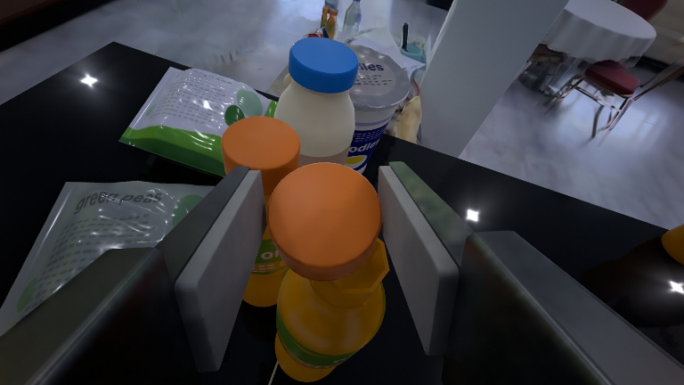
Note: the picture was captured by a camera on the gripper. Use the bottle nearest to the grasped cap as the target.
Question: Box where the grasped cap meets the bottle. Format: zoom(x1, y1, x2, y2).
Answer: zoom(230, 160, 430, 360)
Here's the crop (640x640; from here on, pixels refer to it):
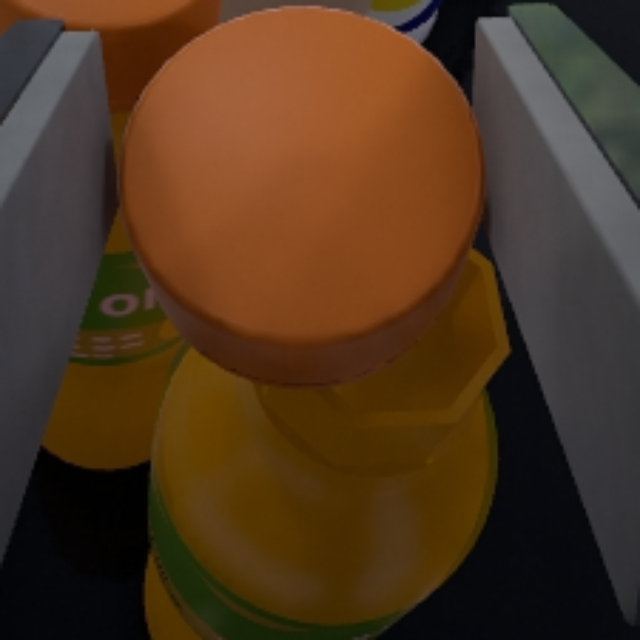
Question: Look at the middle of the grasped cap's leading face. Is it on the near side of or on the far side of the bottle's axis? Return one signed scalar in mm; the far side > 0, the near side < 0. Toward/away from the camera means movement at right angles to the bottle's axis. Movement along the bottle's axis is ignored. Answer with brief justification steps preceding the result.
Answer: Leading end at (305, 227), bottle at (390, 307)
Gap along the axis ≈ 7.7 mm
Pushed straight on, it lands at (295, 262)
Its miss has a component of 5.9 px to the far side
Scale that way ≈ 8.32 px/mm
Offset = 5.9 / 8.32 = 0.7 mm
So: 0.7
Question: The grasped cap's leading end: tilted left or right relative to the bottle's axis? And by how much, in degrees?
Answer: 5° right
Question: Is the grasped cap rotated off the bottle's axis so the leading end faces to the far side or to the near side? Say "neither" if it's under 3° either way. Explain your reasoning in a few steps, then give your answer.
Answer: Leading end at (305, 227)
10 mm back along its center line: (304, 191)
If it were straight, that would be at (321, 174)
The difference has a component of 20.1 px to the near side
At about 9.03 px/mm, that's 20.1 / 9.03 = 2.2 mm
Its top leans asin(2.2 / 10) = 13° that way, so its leading end points to the far side
So: Far side
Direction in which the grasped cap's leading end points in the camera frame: [-0.04, 0.45, 0.89]
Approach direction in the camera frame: [-0.19, 0.60, 0.78]
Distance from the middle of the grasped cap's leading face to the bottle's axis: 11.4 mm
